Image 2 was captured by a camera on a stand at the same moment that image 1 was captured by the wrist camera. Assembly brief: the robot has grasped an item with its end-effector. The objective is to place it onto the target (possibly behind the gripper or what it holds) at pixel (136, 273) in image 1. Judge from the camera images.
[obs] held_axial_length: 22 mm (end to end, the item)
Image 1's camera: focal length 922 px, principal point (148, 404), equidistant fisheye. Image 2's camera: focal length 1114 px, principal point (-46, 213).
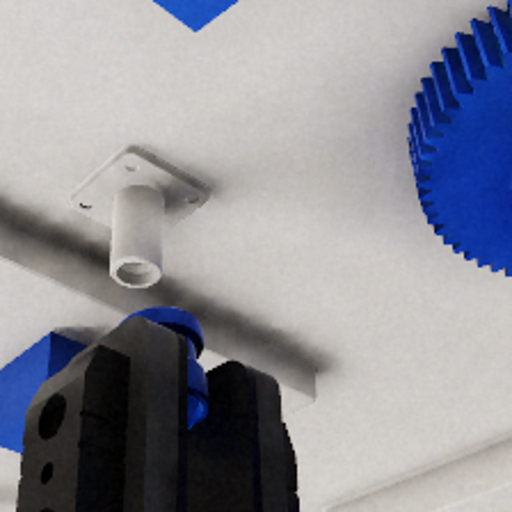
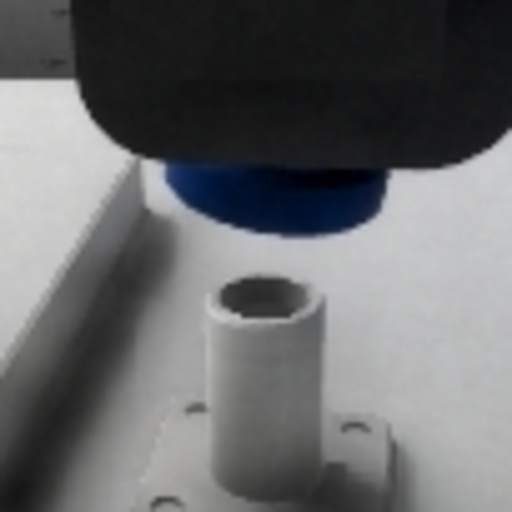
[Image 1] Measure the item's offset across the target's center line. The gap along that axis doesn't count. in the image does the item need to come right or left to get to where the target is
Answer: left
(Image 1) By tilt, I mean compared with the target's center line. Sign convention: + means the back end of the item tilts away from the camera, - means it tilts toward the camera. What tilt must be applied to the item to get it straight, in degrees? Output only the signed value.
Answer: +7
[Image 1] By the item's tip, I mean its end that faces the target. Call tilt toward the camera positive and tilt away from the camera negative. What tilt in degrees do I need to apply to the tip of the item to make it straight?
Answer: +7°
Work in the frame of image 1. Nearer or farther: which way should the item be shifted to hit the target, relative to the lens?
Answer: Nearer
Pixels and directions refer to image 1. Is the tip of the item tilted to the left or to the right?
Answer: The tip is tilted to the left.
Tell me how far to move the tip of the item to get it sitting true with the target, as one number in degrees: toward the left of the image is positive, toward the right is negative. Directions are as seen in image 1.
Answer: -6°
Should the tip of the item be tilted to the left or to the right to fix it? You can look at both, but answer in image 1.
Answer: The tip should be tilted to the right.
